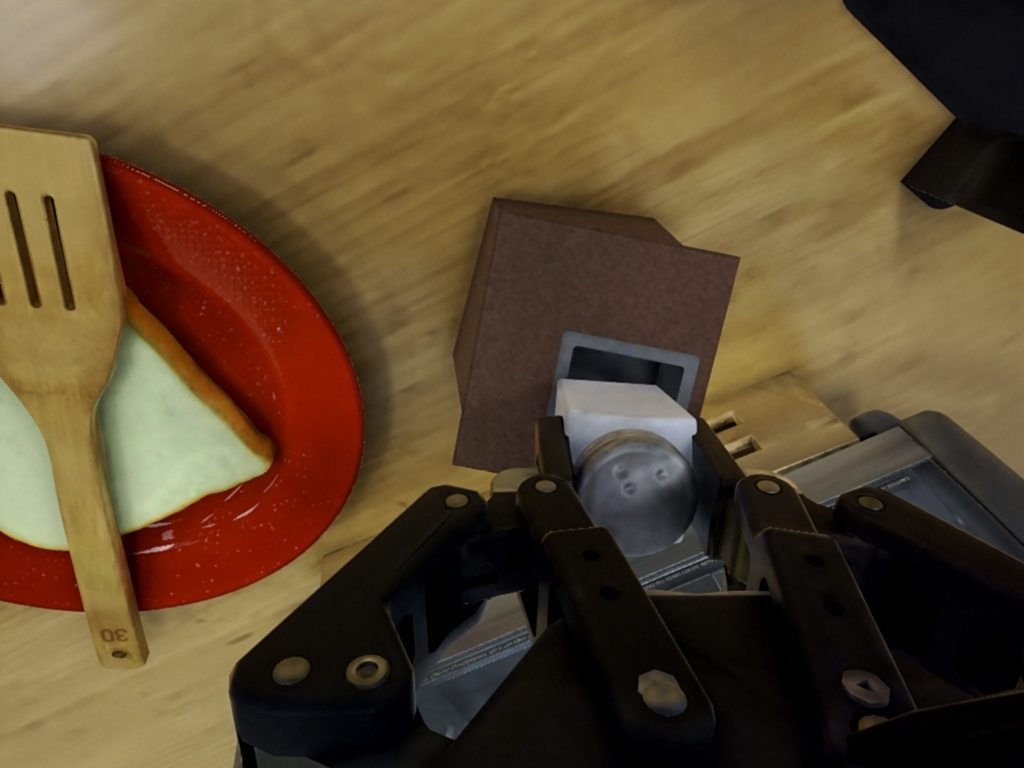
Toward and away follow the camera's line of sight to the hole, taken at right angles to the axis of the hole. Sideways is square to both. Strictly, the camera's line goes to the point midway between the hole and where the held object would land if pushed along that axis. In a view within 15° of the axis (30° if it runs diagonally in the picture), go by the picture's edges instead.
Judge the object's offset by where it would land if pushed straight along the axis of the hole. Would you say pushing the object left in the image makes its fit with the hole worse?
Yes

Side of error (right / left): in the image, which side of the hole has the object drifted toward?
Left

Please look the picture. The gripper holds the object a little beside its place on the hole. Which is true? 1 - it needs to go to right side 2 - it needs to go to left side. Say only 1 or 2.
1

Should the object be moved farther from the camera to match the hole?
No

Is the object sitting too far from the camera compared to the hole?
Yes

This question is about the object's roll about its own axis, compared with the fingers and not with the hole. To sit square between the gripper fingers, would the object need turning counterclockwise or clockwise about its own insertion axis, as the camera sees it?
Counterclockwise

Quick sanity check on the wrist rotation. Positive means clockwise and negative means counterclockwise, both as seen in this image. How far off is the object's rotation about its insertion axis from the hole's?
-7°
